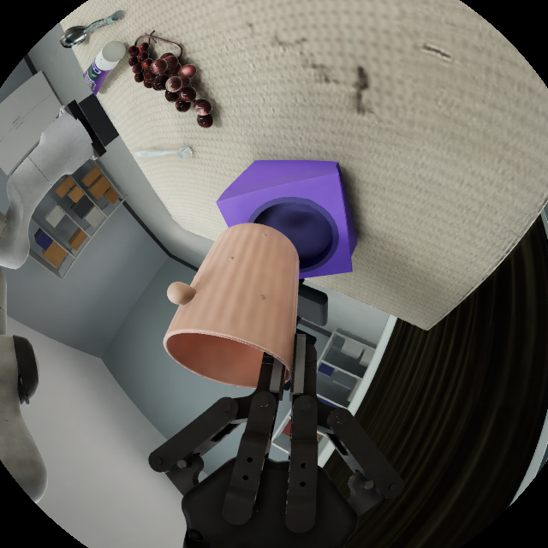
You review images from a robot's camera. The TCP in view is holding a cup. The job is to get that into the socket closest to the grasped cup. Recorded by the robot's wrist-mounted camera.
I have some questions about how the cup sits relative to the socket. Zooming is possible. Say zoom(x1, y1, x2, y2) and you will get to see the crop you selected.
zoom(140, 120, 410, 390)
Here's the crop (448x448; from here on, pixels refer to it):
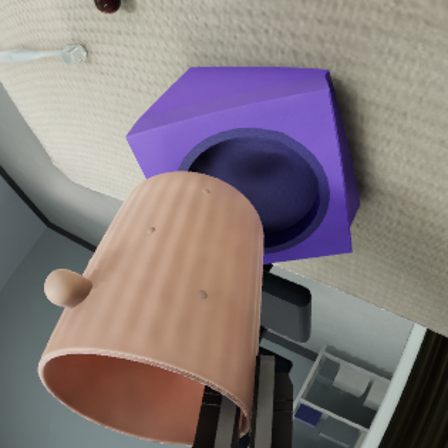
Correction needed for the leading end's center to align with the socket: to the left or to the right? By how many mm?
28.5 mm right
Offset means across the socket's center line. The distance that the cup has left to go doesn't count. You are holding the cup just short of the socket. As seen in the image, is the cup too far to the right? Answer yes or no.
No
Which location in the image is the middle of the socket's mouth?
(250, 198)
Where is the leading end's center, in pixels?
(191, 231)
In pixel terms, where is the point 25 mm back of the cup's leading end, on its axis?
(180, 266)
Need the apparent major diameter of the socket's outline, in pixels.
138
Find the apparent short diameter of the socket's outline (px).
111
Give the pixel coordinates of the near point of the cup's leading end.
(198, 171)
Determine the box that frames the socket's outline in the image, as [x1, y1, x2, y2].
[182, 137, 320, 248]
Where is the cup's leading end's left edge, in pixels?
(122, 218)
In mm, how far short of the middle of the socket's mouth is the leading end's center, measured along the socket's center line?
34.7 mm
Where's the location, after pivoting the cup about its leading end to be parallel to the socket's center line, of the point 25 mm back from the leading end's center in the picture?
(181, 266)
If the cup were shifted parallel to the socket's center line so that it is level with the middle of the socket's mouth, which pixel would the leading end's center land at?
(201, 192)
